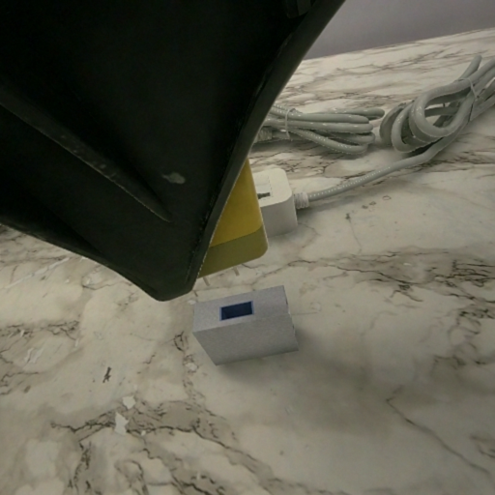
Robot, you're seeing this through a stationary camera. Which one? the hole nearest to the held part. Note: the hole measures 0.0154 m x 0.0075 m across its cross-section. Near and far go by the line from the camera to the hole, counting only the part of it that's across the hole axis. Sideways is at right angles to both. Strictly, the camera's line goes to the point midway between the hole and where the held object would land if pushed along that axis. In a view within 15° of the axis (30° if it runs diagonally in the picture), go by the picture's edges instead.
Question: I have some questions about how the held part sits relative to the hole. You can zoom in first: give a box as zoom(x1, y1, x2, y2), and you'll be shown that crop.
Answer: zoom(170, 220, 300, 350)
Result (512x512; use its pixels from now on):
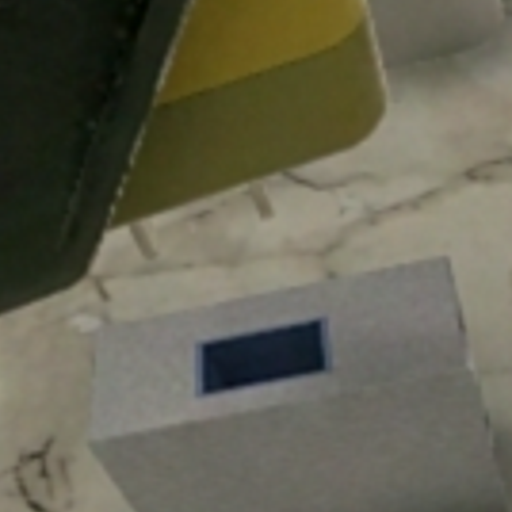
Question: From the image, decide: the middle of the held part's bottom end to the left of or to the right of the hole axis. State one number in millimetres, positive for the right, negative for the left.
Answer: 0.7
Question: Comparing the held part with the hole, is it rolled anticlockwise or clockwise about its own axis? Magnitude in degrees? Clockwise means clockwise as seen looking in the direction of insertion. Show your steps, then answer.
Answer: Across its leading end, its midline runs from (145, 248) to (272, 205)
Matched to the hole, that would run from (144, 240) to (273, 214)
So it's rolled about 10° anticlockwise
=> anticlockwise, 10 deg
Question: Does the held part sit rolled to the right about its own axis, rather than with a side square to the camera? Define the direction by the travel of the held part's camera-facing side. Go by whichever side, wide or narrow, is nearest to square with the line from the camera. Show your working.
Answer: Across its leading end, its midline runs from (145, 248) to (272, 205)
Square to the camera, that would run from (146, 254) to (270, 200)
So it's rolled about 7° to the left
=> no
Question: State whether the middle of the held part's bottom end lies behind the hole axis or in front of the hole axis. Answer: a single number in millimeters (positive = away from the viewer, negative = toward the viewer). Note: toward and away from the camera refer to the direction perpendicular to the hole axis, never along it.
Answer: -1.8
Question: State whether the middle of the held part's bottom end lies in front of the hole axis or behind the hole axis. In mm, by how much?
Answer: in front, 1.8 mm
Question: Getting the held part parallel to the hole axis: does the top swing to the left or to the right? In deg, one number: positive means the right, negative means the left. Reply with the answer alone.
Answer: -1
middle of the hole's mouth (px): (262, 356)
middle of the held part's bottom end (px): (208, 227)
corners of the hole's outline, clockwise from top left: (201, 343), (320, 319), (325, 370), (202, 395)
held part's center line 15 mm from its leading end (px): (167, 130)
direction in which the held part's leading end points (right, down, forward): [0.21, 0.70, 0.69]
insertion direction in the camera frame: [0.23, 0.70, 0.67]
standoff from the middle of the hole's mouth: 26.7 mm
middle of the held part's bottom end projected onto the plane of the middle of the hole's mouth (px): (272, 365)
